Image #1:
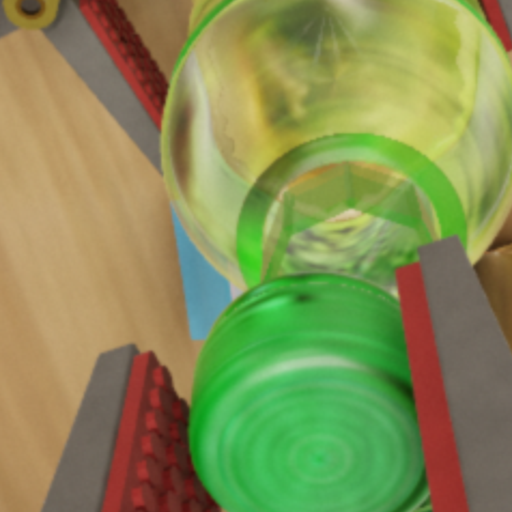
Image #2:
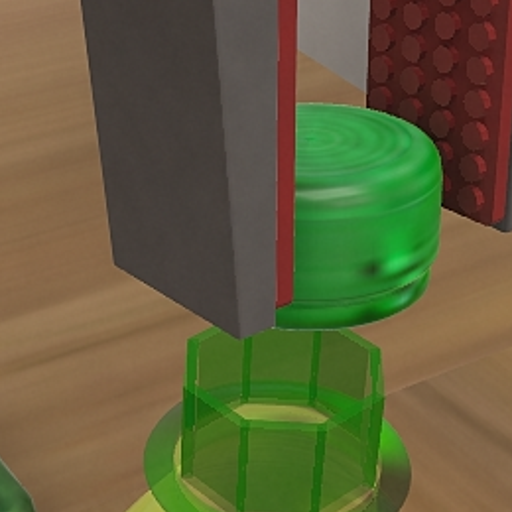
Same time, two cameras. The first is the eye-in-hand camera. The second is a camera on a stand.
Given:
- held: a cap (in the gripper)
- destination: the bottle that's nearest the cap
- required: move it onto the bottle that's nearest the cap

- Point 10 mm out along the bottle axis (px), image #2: (289, 295)
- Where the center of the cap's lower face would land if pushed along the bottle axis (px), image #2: (305, 327)
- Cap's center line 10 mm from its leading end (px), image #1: (318, 416)

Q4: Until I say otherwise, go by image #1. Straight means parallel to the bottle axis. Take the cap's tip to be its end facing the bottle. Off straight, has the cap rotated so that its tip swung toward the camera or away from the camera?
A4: Toward the camera

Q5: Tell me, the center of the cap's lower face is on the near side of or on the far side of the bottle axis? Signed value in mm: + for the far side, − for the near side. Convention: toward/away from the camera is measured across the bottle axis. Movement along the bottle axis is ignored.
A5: 6.8
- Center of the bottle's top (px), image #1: (355, 287)
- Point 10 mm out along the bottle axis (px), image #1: (359, 324)
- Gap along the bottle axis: 7.3 mm
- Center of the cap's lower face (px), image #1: (315, 364)
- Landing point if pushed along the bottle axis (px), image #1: (315, 336)
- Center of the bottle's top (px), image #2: (284, 367)
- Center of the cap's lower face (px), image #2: (309, 276)
